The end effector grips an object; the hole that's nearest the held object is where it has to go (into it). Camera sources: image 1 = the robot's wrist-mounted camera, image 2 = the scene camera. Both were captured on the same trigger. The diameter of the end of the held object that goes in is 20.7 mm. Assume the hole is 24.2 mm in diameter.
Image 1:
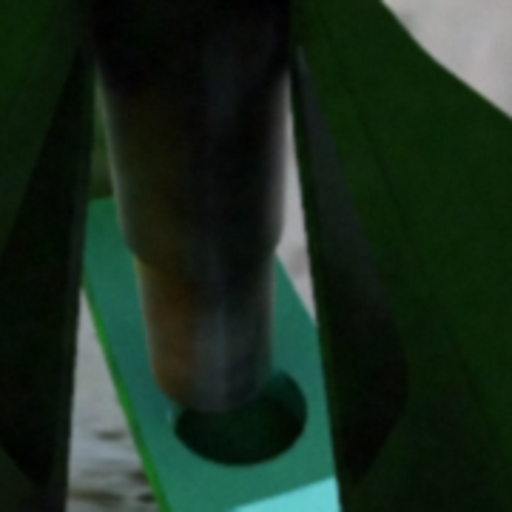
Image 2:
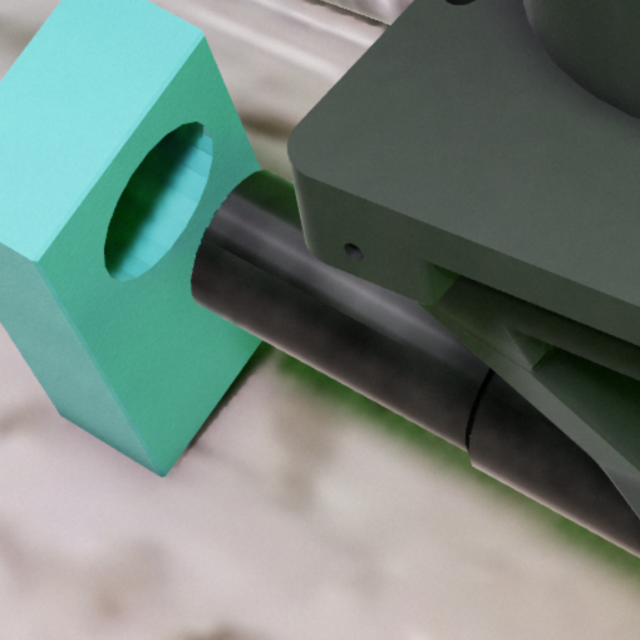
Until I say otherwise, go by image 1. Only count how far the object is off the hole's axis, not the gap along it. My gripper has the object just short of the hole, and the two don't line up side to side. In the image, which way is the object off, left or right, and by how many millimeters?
Left, 5 mm
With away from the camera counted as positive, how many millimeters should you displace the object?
-5 mm
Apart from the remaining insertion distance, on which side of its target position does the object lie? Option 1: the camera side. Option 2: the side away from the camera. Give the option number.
2
